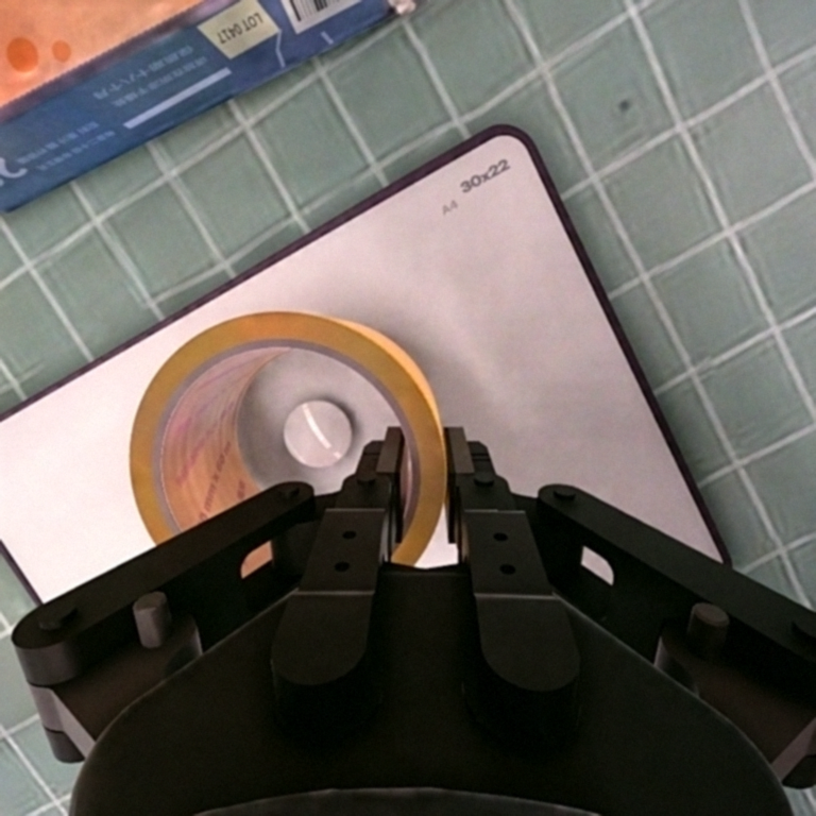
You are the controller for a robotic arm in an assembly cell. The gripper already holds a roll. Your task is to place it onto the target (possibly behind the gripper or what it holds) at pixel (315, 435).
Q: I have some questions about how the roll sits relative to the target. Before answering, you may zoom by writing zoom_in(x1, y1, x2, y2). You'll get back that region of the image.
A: zoom_in(180, 290, 560, 670)
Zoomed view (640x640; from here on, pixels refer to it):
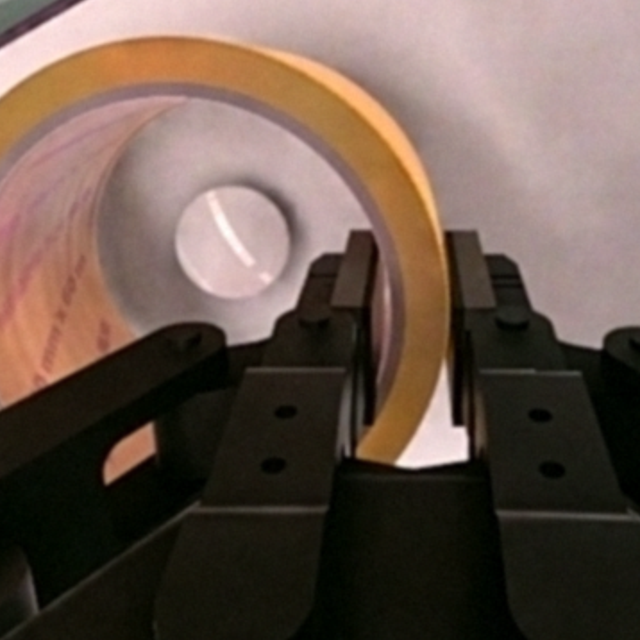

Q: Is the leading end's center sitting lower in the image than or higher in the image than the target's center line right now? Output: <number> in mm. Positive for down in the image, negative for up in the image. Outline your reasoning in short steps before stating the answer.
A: Leading end at [245, 243], target at [229, 244]
Gap along the axis ≈ 2.7 mm
Pushed straight on, it lands at [248, 241]
Its miss has a component of 3.6 px up in the image
Scale that way ≈ 3.93 px/mm
Offset = 3.6 / 3.93 = 0.9 mm
Answer: -0.9

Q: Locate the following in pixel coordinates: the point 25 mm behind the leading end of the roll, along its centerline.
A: [221, 268]

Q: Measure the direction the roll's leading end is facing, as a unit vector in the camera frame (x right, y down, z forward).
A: [0.04, -0.16, 0.99]

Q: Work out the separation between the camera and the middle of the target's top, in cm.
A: 19.9 cm

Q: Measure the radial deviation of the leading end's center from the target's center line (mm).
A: 4.9

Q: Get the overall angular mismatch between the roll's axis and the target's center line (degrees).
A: 1
